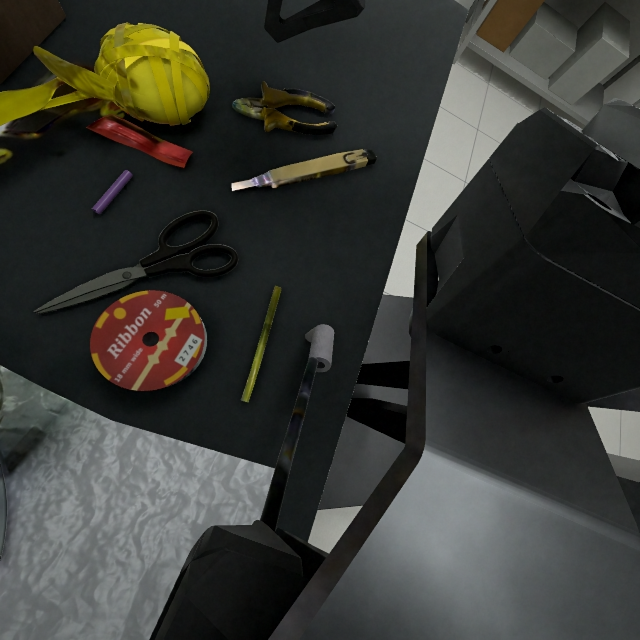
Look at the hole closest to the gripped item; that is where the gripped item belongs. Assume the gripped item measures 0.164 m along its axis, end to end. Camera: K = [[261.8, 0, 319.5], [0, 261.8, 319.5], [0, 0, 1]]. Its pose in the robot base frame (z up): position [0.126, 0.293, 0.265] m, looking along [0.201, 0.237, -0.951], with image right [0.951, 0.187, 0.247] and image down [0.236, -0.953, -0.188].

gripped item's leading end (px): [313, 359]
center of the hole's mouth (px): [319, 365]
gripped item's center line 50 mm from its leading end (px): [298, 416]
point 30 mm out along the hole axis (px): [314, 398]
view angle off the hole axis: 51°
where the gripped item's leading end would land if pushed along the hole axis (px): [314, 357]

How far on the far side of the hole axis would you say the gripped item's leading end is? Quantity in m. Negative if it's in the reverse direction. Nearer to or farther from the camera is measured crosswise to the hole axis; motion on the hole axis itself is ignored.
-0.0077

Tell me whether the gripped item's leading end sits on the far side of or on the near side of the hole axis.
near side

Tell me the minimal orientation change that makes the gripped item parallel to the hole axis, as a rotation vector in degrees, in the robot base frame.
[4, 3, 5]

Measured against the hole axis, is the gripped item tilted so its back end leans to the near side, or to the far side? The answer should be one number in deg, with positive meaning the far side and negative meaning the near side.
-5

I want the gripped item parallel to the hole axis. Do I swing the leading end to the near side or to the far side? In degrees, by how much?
near side, 5°

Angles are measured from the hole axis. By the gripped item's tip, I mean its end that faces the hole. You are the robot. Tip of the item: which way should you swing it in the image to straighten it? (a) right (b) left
b

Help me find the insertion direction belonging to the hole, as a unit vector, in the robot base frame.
[0.10, 0.82, -0.57]
